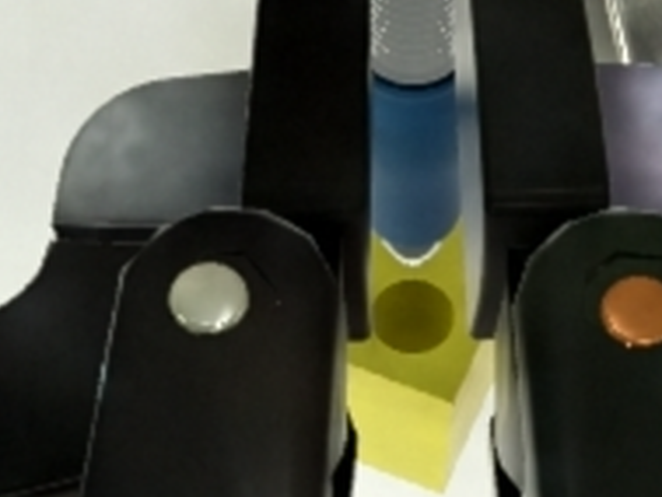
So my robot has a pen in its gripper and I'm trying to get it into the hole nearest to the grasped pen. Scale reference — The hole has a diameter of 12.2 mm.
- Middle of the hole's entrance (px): (412, 316)
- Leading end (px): (412, 250)
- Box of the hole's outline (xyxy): [370, 279, 454, 353]
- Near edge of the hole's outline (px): (411, 353)
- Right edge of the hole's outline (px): (454, 316)
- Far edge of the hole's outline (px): (413, 279)
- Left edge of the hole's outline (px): (370, 315)
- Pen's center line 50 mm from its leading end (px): (415, 60)
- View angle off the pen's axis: 21 deg
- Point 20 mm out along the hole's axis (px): (414, 253)
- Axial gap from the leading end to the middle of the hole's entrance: 26 mm
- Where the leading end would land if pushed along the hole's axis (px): (410, 333)

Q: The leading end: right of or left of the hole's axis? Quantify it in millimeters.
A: 0 mm

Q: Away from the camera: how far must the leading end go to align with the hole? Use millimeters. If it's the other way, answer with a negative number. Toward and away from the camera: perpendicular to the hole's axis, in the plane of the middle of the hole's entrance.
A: 3

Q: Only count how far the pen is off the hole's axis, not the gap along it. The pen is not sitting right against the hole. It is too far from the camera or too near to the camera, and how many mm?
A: Too near to the camera, by 3 mm.

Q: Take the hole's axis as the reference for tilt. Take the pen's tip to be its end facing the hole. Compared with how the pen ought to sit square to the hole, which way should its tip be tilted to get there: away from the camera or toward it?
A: Toward it
